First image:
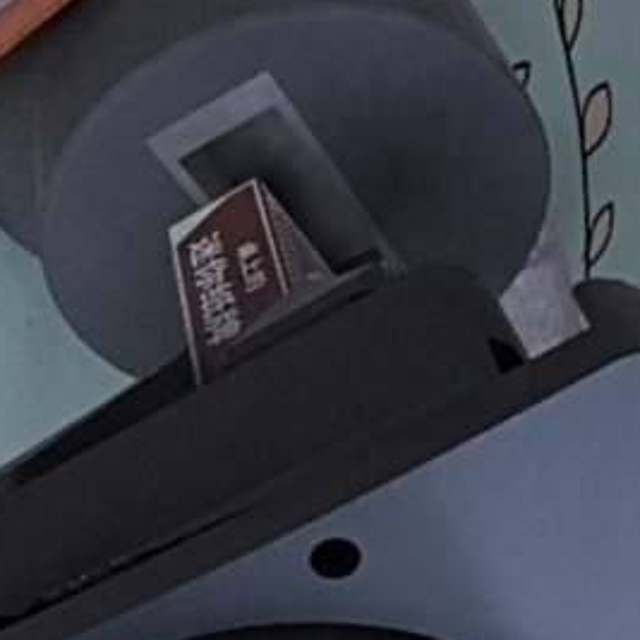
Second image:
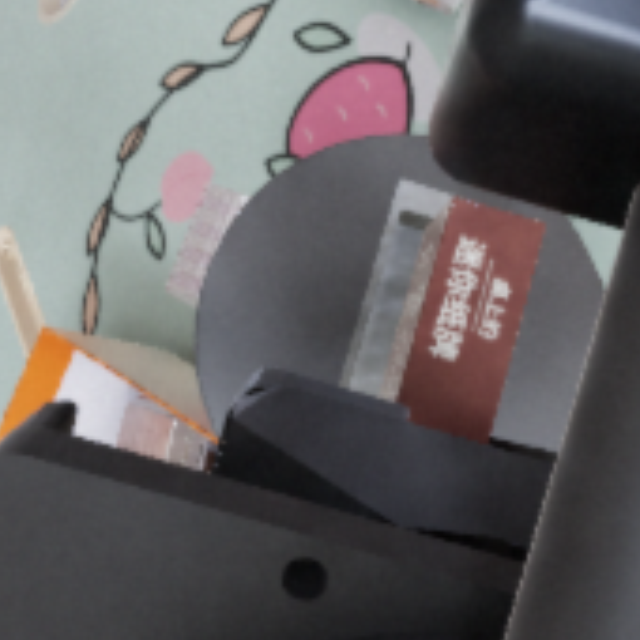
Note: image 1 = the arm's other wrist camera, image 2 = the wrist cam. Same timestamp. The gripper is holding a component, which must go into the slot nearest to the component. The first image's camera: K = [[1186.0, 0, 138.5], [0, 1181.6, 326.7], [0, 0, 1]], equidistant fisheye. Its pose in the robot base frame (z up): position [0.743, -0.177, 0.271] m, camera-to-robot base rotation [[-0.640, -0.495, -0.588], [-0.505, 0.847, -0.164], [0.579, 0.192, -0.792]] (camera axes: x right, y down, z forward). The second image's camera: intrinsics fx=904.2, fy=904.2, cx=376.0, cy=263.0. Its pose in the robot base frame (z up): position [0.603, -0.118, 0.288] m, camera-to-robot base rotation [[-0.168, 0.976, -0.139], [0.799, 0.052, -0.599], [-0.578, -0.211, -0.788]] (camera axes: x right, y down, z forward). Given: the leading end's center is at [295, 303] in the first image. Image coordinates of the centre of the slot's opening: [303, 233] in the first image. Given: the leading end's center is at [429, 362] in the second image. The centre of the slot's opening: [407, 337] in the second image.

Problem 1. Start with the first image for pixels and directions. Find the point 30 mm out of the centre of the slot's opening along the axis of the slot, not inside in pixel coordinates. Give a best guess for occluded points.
[334, 337]

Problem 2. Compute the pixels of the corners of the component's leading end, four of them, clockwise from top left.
[165, 228], [257, 174], [405, 367], [325, 408]

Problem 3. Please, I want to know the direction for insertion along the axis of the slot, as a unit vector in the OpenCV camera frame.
[-0.09, -0.71, 0.70]

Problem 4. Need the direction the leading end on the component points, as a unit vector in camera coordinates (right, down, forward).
[-0.10, -0.68, 0.72]

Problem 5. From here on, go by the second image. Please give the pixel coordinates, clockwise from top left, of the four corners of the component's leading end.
[425, 225], [502, 247], [433, 503], [354, 481]

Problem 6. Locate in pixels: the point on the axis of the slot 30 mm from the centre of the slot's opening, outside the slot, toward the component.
[425, 332]

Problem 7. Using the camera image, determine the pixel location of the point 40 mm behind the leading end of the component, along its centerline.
[457, 363]

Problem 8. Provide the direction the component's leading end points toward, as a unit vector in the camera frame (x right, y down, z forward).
[-0.07, 0.10, 0.99]

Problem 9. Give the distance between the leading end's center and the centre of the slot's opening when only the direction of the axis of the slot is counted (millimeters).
22.9 mm

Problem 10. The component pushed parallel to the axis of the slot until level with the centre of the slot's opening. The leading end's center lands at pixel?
[415, 363]

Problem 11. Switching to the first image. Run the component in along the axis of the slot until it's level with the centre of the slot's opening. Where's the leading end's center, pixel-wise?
[274, 225]

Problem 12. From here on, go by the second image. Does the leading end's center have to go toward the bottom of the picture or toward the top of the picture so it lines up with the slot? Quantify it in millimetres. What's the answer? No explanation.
Up, 6.7 mm

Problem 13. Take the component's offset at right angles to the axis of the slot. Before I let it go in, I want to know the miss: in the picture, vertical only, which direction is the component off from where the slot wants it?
Down

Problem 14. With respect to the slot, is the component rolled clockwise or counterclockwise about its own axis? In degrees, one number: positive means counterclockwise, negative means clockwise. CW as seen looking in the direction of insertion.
1

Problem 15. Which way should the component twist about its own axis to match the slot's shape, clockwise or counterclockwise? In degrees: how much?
Clockwise, 1°

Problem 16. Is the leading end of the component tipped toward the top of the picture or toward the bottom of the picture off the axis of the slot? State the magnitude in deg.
Up, 1°

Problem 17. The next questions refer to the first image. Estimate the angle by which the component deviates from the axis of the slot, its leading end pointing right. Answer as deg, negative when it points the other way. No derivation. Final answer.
-1

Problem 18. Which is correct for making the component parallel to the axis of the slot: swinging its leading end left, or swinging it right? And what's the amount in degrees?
Right, 1°

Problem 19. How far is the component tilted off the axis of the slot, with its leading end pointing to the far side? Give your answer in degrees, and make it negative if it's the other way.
2
